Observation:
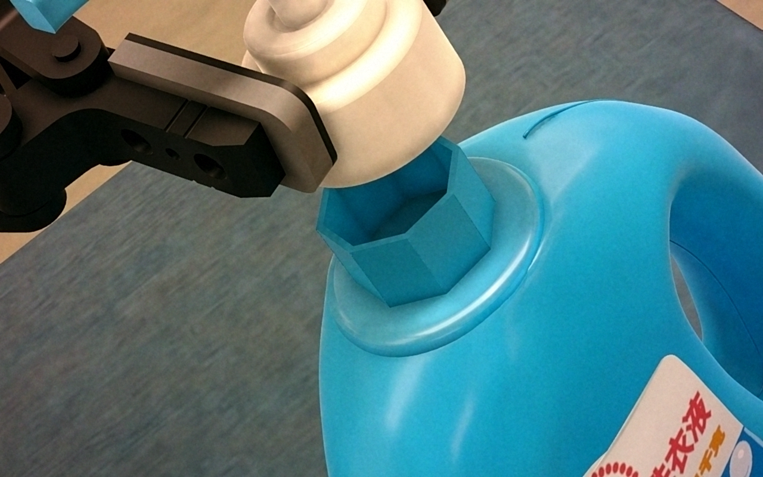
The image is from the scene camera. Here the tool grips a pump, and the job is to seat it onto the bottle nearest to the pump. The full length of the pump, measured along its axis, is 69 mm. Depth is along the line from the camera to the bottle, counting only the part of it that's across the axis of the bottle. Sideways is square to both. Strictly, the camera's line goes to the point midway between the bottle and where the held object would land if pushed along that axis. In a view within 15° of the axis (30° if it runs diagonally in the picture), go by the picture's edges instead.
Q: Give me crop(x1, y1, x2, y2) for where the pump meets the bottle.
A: crop(210, 0, 600, 390)
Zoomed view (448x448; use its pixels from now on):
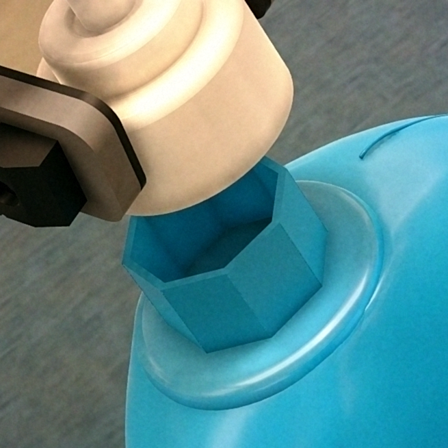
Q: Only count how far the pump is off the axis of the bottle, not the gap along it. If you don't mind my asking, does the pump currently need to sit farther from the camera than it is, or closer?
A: closer
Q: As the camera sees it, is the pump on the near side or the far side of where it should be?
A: the far side
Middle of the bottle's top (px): (203, 215)
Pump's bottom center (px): (188, 128)
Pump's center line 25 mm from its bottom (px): (112, 13)
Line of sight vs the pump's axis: 54°
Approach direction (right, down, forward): [0.45, 0.63, 0.64]
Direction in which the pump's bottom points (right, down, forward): [0.45, 0.64, 0.63]
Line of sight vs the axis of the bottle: 52°
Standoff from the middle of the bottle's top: 14.8 mm
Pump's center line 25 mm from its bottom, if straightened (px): (112, 15)
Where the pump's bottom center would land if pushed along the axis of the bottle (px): (231, 191)
